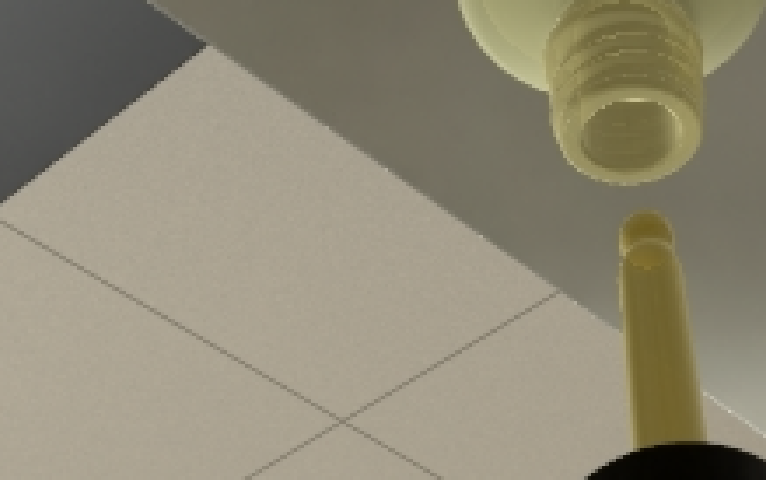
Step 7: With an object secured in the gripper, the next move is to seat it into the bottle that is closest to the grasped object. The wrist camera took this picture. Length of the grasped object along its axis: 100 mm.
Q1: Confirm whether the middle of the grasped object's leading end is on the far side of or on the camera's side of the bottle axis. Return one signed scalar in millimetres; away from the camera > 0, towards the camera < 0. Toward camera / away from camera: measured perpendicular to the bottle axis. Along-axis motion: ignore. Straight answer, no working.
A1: +0.3
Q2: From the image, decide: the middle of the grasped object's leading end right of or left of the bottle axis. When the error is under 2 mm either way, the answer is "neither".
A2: neither
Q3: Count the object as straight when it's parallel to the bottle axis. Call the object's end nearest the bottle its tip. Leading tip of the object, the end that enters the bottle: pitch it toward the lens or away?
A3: Toward the lens
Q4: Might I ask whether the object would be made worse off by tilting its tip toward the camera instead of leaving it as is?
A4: No
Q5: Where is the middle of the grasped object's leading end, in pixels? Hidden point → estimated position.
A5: (645, 227)
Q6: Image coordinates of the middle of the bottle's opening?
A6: (631, 136)
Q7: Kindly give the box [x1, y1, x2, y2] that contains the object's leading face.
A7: [620, 204, 670, 249]
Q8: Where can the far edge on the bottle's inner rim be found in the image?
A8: (634, 170)
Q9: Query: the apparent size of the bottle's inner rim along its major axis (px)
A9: 98 px
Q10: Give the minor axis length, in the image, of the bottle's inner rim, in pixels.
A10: 68 px
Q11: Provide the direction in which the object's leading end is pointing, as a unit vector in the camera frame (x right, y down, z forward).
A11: [-0.06, -0.36, 0.93]
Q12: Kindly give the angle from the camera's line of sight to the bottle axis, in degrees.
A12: 46°
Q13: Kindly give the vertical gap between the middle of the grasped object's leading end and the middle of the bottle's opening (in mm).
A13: 13.8 mm
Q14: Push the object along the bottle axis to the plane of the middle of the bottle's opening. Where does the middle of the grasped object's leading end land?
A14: (636, 138)
